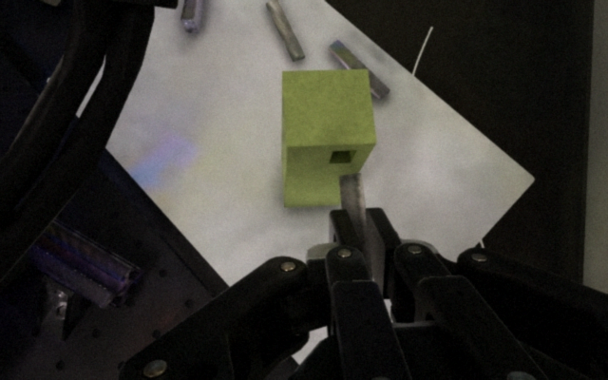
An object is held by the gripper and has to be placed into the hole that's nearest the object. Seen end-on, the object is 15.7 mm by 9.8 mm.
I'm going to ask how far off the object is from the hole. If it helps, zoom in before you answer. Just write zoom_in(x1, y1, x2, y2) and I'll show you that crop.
zoom_in(280, 110, 430, 260)
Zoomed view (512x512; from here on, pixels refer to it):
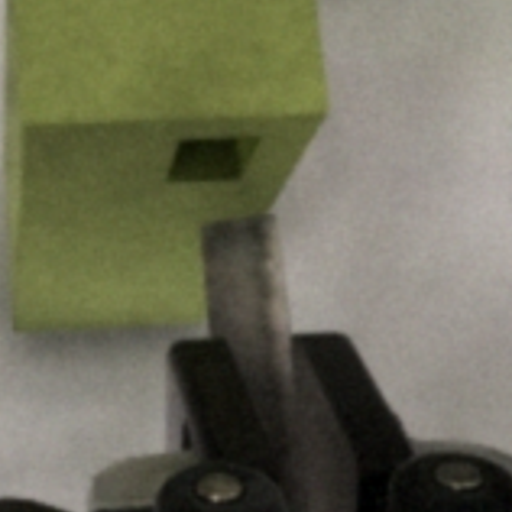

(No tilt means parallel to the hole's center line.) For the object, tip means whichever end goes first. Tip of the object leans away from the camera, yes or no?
Yes

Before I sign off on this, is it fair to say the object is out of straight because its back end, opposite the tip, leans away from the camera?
No

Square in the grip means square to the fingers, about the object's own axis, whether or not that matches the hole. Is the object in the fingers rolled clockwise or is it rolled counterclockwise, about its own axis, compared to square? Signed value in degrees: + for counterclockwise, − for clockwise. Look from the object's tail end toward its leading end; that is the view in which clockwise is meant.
13

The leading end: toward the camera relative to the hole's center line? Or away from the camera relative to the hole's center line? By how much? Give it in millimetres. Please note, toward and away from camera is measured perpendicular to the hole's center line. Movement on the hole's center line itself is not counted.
Away, 3.2 mm

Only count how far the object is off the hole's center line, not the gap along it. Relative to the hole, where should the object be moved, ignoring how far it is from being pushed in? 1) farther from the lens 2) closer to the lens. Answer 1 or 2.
2

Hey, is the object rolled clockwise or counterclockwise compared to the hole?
Counterclockwise

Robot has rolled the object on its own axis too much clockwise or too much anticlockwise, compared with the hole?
anticlockwise

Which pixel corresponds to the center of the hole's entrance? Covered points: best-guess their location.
[212, 160]

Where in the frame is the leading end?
[242, 236]

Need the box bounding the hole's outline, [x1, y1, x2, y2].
[164, 135, 263, 183]

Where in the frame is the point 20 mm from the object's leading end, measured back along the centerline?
[256, 381]

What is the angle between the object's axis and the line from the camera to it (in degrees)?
68°

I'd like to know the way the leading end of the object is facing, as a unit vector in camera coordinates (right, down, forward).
[-0.05, -0.93, 0.35]

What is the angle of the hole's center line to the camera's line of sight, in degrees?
70°

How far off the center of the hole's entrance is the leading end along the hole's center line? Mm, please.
10.0 mm

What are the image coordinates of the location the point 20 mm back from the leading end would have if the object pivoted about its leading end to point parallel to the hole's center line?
[257, 384]

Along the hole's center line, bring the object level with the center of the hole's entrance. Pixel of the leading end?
[235, 166]
